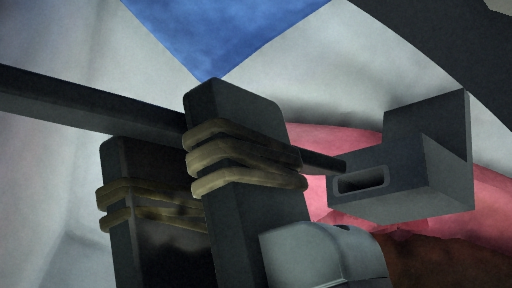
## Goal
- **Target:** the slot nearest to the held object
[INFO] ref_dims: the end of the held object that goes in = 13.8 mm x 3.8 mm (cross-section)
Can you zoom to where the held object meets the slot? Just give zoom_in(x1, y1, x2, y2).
zoom_in(250, 120, 400, 270)
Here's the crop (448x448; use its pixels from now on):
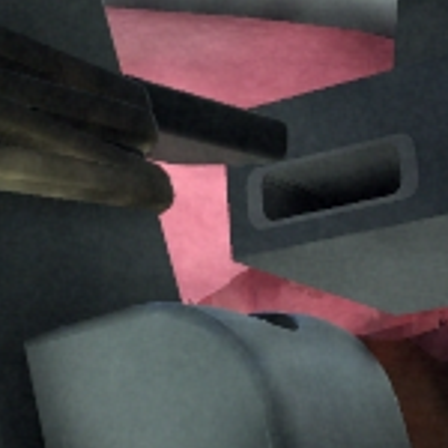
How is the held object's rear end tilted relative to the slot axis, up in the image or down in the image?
down
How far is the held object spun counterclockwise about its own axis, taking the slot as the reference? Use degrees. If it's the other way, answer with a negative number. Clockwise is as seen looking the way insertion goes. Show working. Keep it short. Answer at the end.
Across its leading end, its midline runs from (239, 166) to (240, 125)
Matched to the slot, that would run from (242, 165) to (237, 125)
So it's rolled about 10° clockwise
Answer: -10
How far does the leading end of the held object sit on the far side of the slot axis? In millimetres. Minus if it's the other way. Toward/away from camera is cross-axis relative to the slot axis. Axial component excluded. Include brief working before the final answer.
Leading end at (240, 145), slot at (329, 182)
Gap along the axis ≈ 15.4 mm
Pushed straight in, it lands at (324, 181)
Its miss has a component of 4.8 px away from the camera
Scale that way ≈ 8.8 px/mm
Offset = 4.8 / 8.8 = 0.5 mm
Answer: 0.5
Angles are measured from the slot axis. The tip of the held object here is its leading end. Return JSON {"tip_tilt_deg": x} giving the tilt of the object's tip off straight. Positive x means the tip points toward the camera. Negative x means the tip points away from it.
{"tip_tilt_deg": -5}
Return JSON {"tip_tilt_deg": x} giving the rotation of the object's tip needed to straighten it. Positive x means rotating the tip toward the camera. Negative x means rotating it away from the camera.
{"tip_tilt_deg": 5}
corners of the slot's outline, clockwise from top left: (260, 172), (397, 139), (403, 192), (264, 223)
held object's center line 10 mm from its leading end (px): (181, 131)
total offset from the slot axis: 0.6 mm
